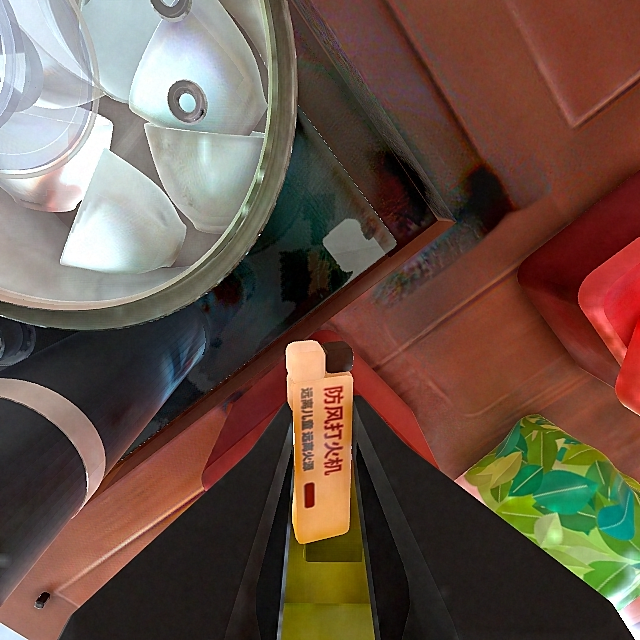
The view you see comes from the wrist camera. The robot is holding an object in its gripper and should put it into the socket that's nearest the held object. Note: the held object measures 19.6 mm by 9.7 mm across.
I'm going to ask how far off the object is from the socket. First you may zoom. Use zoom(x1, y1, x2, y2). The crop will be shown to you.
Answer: zoom(140, 360, 420, 640)
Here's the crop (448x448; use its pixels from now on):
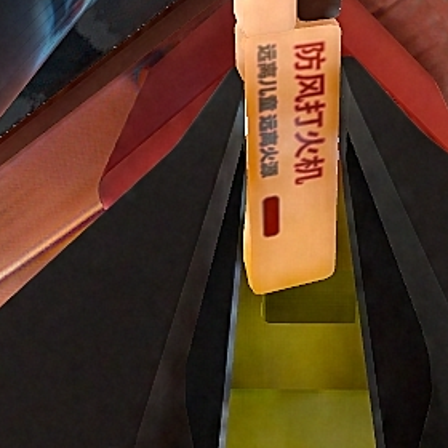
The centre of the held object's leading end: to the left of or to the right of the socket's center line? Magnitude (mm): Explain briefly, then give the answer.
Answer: Leading end at [289, 270], socket at [312, 295]
Gap along the axis ≈ 1.2 mm
Pushed straight in, it lands at [289, 274]
Its miss has a component of 24.4 px to the left
Scale that way ≈ 4.46 px/mm
Offset = 24.4 / 4.46 = 5.5 mm
=> 5.5 mm left
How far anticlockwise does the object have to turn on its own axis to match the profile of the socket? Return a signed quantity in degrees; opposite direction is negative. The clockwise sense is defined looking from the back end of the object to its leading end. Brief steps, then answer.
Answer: Across its leading end, its midline runs from [248, 280] to [328, 261]
Matched to the socket, that would run from [248, 271] to [330, 270]
So it's rolled about 15° anticlockwise
=> -15
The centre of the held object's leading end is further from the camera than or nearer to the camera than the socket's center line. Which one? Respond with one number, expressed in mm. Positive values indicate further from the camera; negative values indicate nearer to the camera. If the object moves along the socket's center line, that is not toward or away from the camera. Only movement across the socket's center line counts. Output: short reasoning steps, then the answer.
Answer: Leading end at [289, 270], socket at [312, 295]
Gap along the axis ≈ 1.2 mm
Pushed straight in, it lands at [289, 274]
Its miss has a component of 19.5 px further from the camera
Scale that way ≈ 4.08 px/mm
Offset = 19.5 / 4.08 = 4.8 mm
=> 4.8
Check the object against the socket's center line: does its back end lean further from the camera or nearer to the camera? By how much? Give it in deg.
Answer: 0°
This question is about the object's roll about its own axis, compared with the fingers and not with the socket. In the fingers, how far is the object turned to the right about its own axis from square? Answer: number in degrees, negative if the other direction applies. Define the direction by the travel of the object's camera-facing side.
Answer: 14
